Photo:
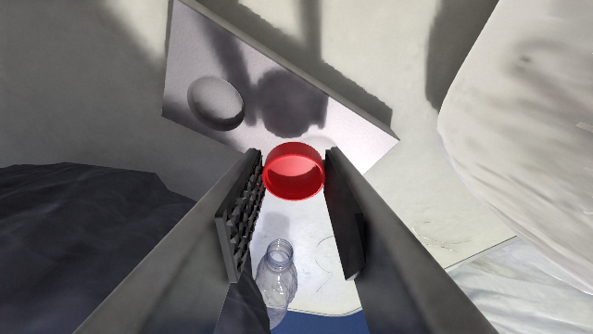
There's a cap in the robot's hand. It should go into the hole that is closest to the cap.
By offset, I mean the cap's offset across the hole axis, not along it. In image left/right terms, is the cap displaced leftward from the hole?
Yes

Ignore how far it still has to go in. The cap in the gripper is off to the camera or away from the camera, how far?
To the camera, 10 mm.
